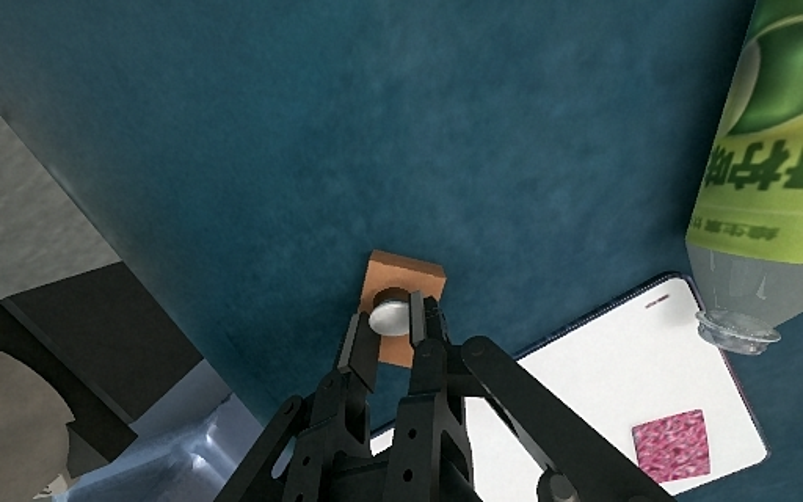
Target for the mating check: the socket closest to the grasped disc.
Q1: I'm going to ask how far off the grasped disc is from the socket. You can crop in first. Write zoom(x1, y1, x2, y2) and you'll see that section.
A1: zoom(320, 190, 480, 350)
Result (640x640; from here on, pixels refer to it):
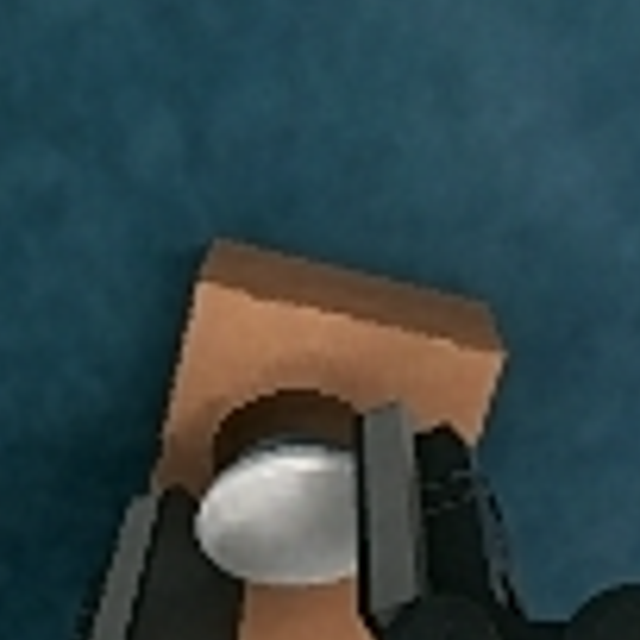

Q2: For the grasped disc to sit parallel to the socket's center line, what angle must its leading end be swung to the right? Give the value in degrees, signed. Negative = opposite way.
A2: 7.2

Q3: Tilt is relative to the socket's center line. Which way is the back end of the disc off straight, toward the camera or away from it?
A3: Away from the camera, by 22.2°.

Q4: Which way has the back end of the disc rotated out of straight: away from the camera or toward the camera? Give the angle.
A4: Away from the camera, 22.2°

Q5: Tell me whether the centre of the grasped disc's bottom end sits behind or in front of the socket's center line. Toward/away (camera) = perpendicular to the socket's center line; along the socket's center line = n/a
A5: in front

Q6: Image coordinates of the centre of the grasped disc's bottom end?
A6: [296, 476]

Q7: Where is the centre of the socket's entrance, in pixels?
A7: [297, 473]

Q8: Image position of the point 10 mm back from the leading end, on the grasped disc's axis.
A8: [300, 535]

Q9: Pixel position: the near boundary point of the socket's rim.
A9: [304, 390]

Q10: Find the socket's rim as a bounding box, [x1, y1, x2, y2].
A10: [205, 389, 389, 553]

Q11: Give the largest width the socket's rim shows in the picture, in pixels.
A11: 184

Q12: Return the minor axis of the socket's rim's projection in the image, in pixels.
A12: 163

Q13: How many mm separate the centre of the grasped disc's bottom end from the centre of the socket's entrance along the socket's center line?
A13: 15 mm

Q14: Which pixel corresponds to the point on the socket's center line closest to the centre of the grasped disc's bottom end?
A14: [292, 525]

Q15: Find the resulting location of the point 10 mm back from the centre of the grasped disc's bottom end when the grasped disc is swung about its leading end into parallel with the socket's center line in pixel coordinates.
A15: [293, 514]

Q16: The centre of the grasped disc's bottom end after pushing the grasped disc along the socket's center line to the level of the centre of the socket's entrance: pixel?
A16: [300, 428]
